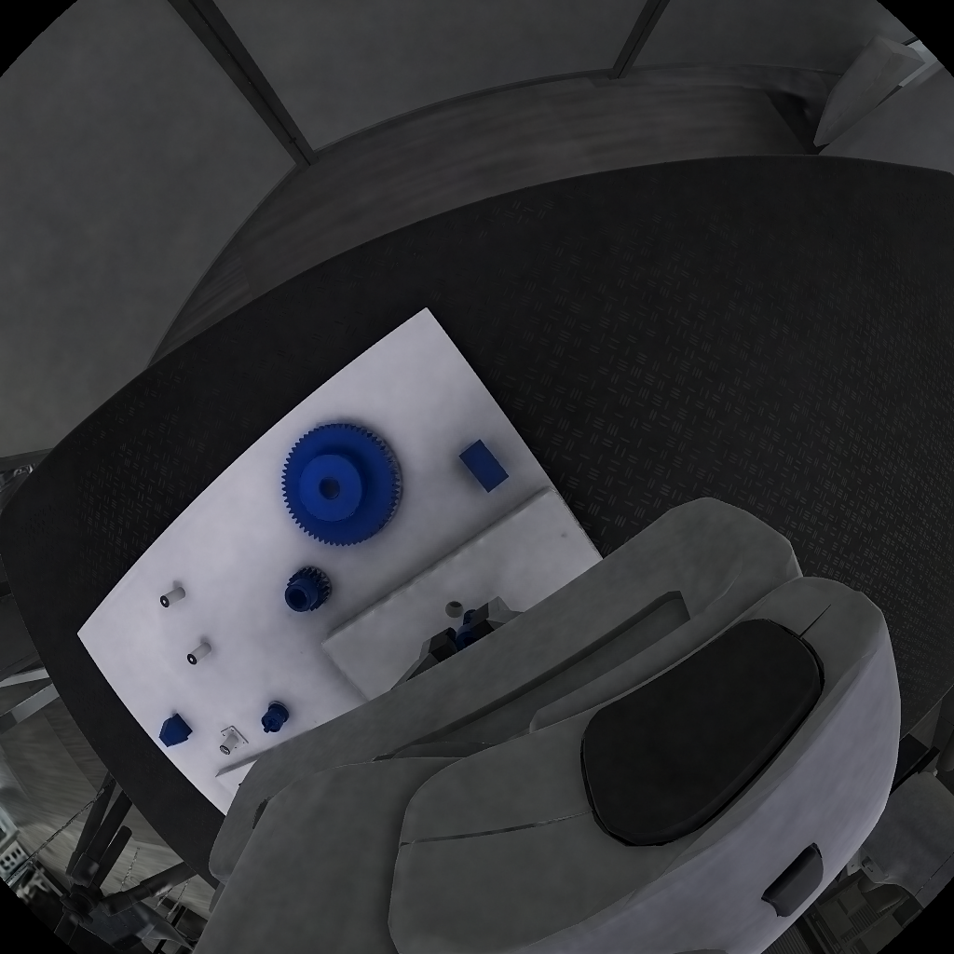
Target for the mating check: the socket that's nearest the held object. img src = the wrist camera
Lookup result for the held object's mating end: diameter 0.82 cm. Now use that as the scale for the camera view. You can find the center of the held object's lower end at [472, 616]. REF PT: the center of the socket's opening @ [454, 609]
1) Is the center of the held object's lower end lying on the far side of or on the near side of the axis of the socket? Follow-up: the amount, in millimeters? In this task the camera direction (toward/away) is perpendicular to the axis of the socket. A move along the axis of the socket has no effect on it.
2.0 mm to the near side

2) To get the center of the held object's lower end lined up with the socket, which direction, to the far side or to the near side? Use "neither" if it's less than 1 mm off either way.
Far side

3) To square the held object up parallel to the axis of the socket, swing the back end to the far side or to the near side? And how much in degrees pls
1° to the near side

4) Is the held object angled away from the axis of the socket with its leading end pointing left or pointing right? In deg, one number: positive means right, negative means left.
1
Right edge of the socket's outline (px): [463, 610]
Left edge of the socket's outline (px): [445, 608]
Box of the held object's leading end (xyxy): [463, 609, 480, 624]
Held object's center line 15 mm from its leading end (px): [471, 630]
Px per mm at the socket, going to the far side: 1.8
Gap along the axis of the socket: 10.8 mm
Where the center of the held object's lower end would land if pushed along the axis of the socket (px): [472, 608]
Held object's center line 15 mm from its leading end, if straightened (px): [471, 630]
